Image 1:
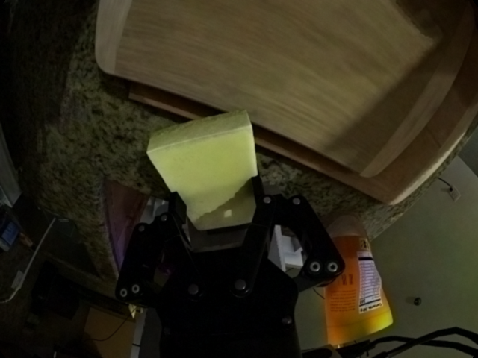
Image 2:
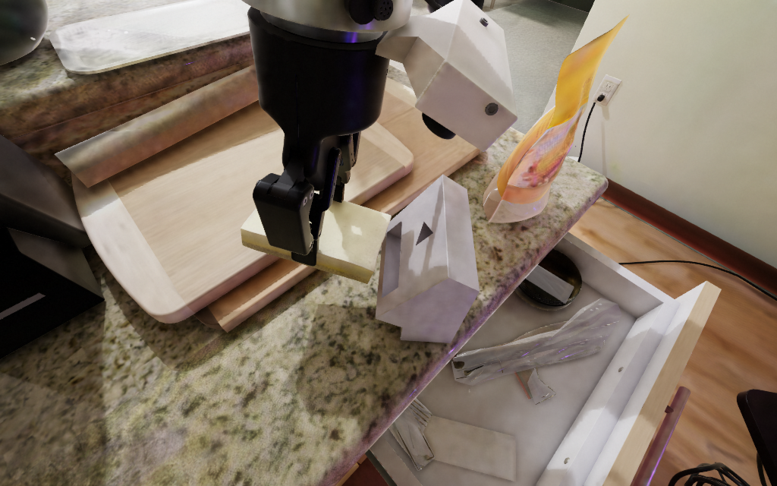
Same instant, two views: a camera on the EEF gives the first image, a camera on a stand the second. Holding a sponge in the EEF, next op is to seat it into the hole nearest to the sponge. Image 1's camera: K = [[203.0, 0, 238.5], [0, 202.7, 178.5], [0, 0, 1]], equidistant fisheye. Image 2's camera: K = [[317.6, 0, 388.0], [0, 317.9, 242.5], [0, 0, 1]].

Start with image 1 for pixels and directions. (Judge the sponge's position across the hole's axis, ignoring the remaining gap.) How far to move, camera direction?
4.6 mm away from the camera.

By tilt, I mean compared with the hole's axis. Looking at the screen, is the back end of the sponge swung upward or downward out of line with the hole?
upward

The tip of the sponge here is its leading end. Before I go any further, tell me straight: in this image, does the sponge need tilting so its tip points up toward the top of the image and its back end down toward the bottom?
Yes

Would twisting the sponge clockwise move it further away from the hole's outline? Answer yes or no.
No

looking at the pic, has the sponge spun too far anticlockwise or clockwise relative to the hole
anticlockwise

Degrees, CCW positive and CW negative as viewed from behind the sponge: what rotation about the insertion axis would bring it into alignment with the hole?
-3.0°

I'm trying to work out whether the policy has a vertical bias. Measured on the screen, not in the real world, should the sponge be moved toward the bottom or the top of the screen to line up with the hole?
Bottom
